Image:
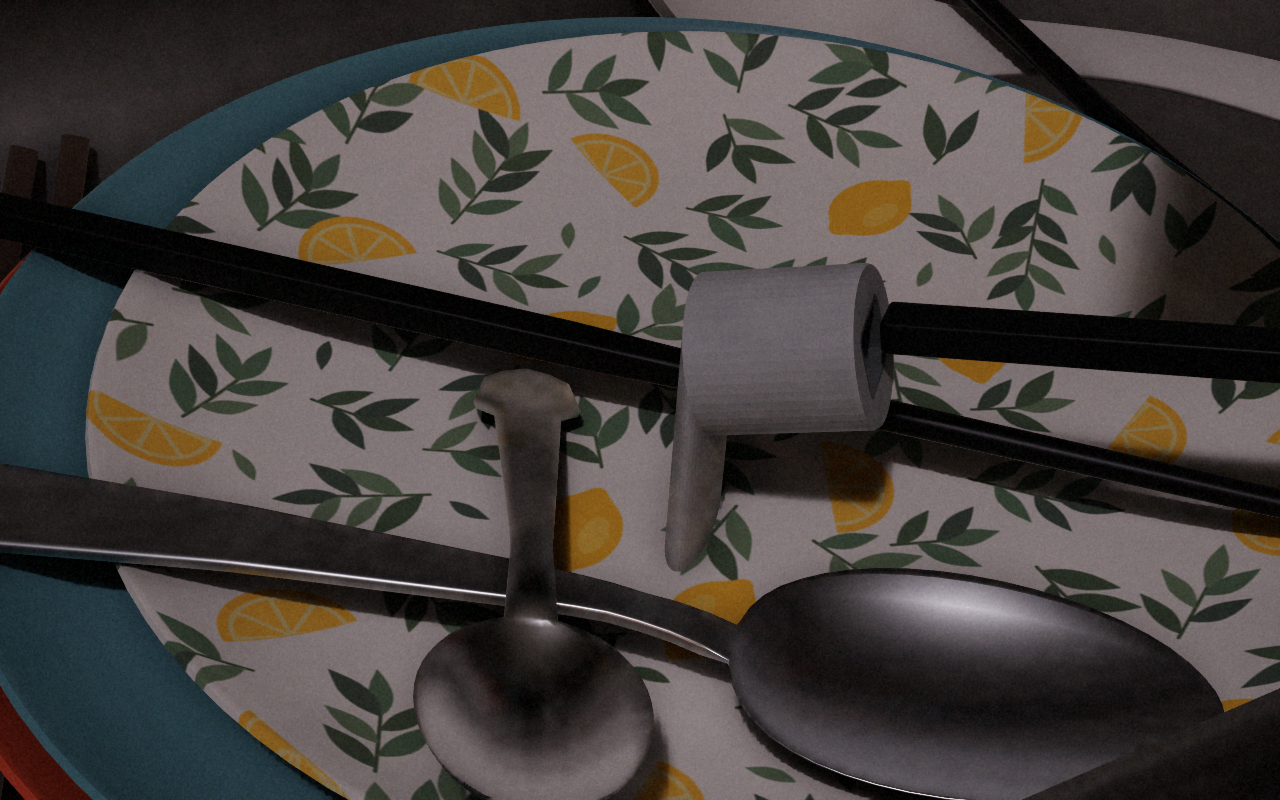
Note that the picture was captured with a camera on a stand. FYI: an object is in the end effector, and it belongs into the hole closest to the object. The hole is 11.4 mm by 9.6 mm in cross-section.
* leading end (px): (884, 327)
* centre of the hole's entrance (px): (874, 346)
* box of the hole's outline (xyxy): [860, 294, 887, 398]
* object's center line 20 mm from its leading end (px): (1028, 337)
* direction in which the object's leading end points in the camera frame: [-0.95, -0.08, 0.31]
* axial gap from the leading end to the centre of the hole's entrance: 1 mm
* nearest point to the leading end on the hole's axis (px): (883, 346)
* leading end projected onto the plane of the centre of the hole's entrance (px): (874, 327)
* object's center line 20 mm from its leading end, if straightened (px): (1028, 320)
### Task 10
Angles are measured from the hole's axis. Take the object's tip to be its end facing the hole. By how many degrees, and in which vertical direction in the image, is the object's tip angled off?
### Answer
7° up
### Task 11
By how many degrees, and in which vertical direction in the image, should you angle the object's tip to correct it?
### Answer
7° down
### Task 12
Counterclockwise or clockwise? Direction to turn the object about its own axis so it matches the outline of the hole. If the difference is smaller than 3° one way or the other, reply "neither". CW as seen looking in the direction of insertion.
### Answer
counterclockwise
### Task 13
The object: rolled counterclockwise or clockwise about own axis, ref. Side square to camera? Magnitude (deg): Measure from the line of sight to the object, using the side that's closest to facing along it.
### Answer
29° counterclockwise
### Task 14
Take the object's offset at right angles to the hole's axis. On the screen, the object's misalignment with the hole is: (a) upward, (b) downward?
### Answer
(a) upward
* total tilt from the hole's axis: 7°
